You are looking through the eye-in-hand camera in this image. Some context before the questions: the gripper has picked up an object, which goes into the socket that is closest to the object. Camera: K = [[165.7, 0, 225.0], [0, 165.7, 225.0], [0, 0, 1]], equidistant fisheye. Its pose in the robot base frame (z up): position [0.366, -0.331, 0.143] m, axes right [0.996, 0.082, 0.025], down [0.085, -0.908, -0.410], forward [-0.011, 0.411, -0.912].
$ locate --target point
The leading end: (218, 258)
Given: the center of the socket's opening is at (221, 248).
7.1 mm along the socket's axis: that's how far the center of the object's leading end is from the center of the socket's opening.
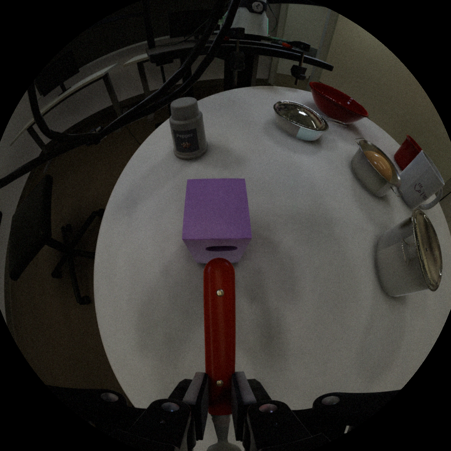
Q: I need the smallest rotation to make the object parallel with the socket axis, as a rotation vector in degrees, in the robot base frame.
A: [4, 0, 1]
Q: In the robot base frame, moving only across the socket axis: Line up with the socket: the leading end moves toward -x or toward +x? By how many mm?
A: +x, 2 mm
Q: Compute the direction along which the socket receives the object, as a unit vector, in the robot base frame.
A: [-0.12, 0.99, 0.00]
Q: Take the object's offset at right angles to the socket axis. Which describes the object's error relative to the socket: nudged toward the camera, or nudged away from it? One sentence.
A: It's nudged toward the camera.
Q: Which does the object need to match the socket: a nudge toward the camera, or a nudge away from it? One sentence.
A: It needs a nudge away from the camera.
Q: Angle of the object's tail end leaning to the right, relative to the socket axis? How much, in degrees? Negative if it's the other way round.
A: -1
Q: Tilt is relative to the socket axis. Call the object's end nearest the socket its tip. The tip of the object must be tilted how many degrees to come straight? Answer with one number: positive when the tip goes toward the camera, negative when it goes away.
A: +4°
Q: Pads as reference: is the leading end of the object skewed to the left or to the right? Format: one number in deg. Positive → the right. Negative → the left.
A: -2
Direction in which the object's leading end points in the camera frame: [-0.03, -0.88, 0.47]
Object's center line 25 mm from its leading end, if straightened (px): (220, 302)
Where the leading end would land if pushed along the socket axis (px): (218, 246)
